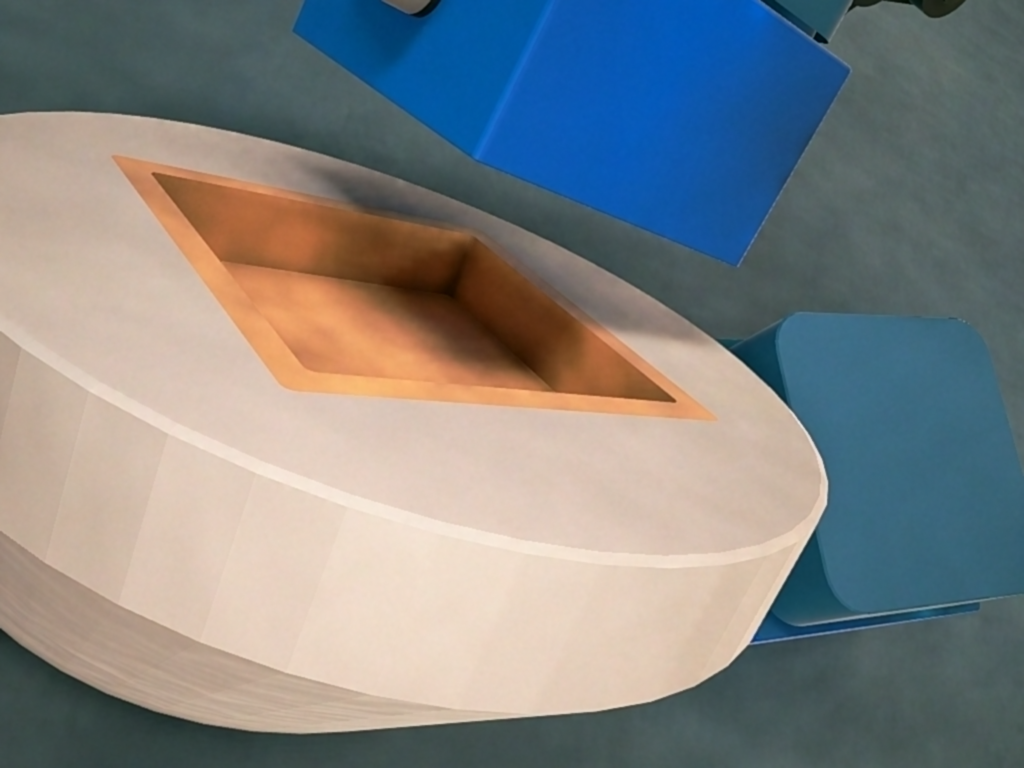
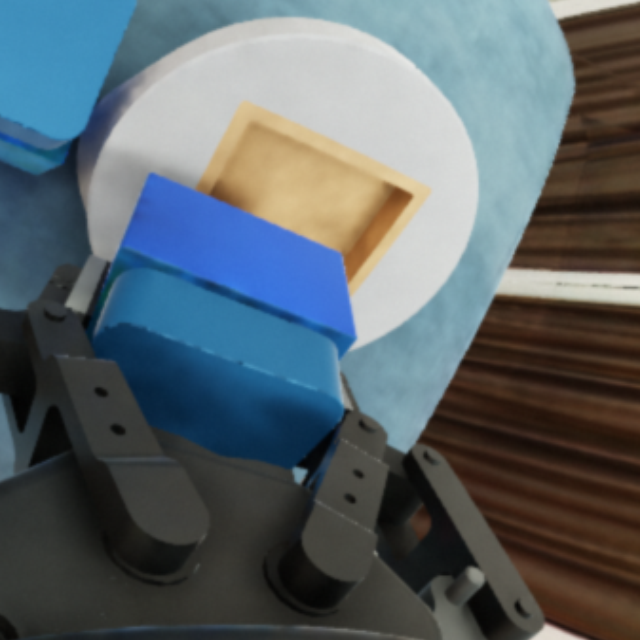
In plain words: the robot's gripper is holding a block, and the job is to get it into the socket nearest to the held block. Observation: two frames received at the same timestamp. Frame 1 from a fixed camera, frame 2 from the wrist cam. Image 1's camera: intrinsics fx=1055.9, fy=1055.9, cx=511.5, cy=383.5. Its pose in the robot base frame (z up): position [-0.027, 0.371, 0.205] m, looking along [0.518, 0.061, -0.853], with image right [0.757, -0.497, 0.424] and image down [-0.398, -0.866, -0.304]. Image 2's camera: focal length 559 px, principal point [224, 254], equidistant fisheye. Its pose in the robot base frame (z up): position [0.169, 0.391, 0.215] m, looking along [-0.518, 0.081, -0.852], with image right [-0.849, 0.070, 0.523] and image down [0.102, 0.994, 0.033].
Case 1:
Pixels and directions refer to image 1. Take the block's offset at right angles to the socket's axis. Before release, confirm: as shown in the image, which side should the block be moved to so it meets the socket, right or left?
Left
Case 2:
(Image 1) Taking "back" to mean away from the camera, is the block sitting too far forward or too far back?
too far back
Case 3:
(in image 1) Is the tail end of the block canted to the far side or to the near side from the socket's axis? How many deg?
4° to the far side
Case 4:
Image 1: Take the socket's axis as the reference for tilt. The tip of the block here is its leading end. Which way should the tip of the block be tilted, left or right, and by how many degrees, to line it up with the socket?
Right, 5 degrees
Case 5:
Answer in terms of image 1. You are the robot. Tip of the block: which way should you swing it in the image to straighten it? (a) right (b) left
a
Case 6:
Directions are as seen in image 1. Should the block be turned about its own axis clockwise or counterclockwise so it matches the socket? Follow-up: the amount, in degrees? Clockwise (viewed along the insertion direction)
1° clockwise
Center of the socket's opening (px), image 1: [411, 285]
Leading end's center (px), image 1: [514, 149]
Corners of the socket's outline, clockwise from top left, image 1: [148, 170], [473, 235], [680, 403], [306, 371]
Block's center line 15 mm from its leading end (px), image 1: [555, 68]
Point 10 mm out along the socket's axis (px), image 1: [433, 226]
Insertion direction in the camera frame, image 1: [-0.36, 0.86, 0.35]
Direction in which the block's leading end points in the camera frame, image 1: [-0.45, 0.85, 0.28]
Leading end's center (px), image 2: [207, 289]
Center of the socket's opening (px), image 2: [290, 233]
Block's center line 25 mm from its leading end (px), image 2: [199, 344]
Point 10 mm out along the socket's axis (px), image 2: [294, 251]
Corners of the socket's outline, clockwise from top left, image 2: [250, 119], [414, 195], [319, 320], [168, 270]
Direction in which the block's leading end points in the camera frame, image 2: [0.06, -0.57, 0.82]
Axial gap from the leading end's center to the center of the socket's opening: 20.7 mm
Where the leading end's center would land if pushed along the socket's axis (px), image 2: [206, 250]
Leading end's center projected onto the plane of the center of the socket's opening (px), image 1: [472, 258]
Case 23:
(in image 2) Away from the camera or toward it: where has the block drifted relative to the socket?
Away from it
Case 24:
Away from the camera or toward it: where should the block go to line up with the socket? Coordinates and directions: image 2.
Toward it
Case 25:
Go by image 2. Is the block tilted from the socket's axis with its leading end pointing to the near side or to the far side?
Far side
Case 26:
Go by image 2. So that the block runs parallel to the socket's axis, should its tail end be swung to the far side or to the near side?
Far side
